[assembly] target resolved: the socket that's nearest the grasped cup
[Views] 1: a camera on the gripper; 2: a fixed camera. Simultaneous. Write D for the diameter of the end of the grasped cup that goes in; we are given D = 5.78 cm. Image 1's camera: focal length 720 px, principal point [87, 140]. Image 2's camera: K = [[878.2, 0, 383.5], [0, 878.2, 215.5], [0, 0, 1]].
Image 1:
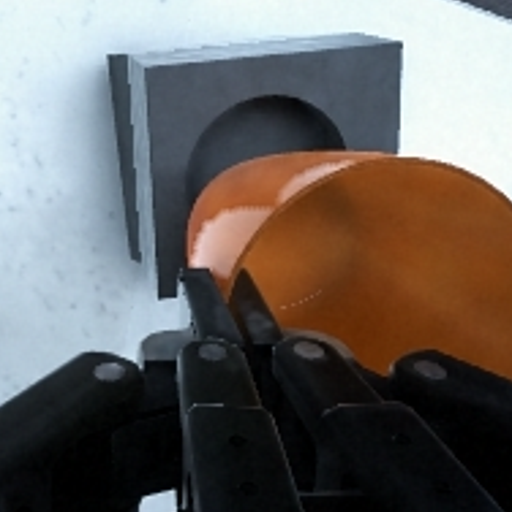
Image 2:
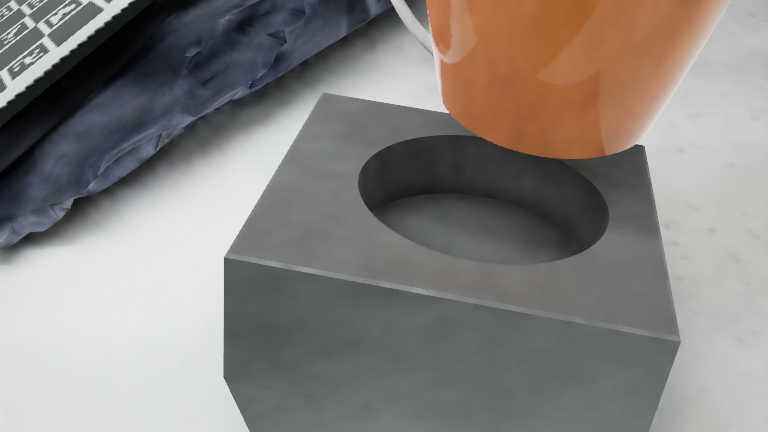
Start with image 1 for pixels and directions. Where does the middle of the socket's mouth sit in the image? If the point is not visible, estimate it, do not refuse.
[267, 177]

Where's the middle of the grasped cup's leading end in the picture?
[259, 231]

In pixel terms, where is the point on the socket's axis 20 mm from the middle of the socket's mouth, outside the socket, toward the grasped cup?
[290, 195]

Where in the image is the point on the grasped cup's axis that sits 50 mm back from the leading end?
[329, 285]

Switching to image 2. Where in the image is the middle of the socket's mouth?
[483, 192]

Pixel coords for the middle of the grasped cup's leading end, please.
[543, 103]

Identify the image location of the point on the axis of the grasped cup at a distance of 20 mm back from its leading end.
[560, 24]

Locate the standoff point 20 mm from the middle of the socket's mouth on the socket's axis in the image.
[497, 115]

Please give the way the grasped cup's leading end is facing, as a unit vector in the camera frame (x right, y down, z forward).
[-0.08, 0.80, 0.60]

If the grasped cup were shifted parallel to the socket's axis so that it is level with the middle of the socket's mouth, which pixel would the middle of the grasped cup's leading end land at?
[528, 177]

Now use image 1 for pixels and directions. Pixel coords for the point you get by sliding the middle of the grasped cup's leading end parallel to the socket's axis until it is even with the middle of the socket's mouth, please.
[240, 211]

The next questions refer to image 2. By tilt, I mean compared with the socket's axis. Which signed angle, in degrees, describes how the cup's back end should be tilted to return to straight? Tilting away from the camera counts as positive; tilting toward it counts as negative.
+5°

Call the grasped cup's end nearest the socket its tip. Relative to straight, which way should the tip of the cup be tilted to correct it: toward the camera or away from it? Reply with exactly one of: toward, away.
toward

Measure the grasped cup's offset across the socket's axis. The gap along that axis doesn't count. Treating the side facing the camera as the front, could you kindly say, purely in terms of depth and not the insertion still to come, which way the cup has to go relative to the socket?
Toward the front

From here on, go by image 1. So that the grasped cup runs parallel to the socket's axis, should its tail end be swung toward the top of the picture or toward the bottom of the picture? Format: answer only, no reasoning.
Down

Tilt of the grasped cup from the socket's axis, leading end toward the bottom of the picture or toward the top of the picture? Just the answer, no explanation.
Down
